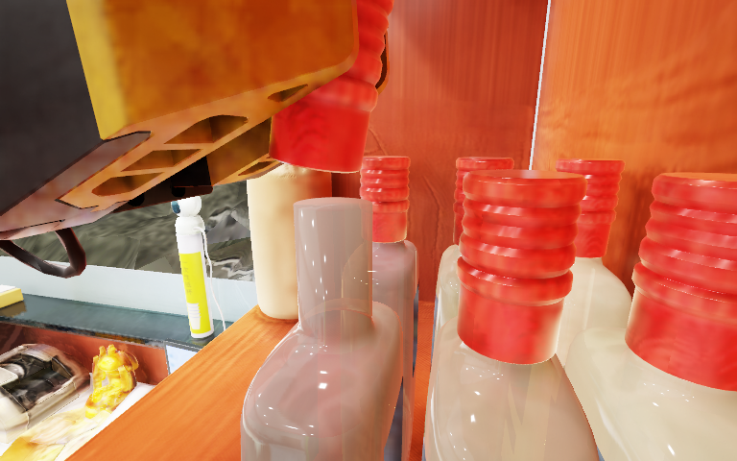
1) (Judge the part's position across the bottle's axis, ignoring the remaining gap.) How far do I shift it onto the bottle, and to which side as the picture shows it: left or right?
3.7 mm to the right
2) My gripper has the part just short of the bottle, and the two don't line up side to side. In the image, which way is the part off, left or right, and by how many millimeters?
Left, 3.7 mm
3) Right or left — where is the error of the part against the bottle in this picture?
Left
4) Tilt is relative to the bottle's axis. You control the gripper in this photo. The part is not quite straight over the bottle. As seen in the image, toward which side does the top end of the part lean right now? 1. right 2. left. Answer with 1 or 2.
1
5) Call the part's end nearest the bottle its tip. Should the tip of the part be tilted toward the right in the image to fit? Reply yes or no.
yes
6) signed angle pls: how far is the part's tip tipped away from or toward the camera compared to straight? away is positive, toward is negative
+5°
